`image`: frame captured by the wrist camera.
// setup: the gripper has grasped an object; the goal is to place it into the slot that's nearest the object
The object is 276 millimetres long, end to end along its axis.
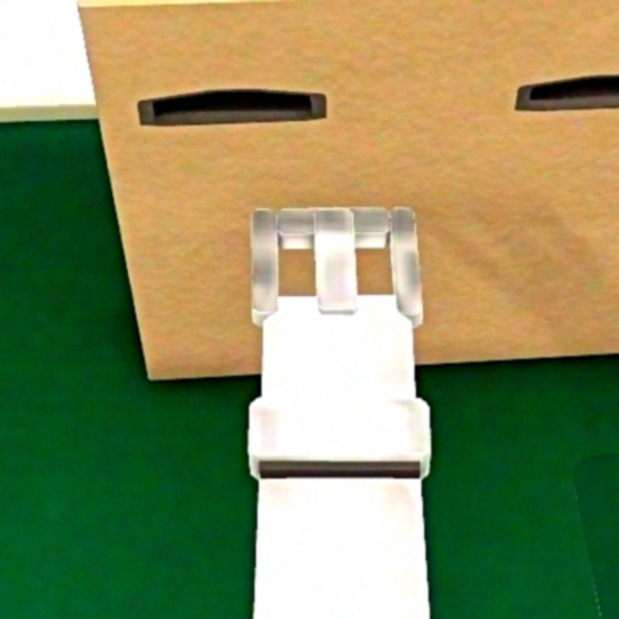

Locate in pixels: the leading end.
[334, 209]

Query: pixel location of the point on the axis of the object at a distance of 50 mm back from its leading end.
[331, 543]

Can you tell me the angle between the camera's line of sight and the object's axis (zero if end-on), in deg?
43 deg

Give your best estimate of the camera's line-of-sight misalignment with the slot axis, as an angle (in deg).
39 deg

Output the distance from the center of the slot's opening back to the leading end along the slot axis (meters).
0.0276 m

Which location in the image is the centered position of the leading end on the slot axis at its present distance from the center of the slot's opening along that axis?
[244, 252]

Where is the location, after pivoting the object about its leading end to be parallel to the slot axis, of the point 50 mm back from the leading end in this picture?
[375, 543]

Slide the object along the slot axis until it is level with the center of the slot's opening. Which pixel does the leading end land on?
[316, 62]

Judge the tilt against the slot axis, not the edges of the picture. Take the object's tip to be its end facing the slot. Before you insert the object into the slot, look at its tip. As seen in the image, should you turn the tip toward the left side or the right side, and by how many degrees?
The left side, 6 degrees

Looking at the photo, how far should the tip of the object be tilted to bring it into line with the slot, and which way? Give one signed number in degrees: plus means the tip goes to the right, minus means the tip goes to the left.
-6°

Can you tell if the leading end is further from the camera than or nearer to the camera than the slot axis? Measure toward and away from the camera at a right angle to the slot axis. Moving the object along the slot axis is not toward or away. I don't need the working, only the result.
nearer

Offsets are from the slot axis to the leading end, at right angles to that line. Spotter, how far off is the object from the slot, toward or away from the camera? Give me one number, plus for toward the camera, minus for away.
+5.9 mm

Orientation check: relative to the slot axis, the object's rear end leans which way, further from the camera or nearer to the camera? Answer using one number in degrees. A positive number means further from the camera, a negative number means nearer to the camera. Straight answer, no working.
-1
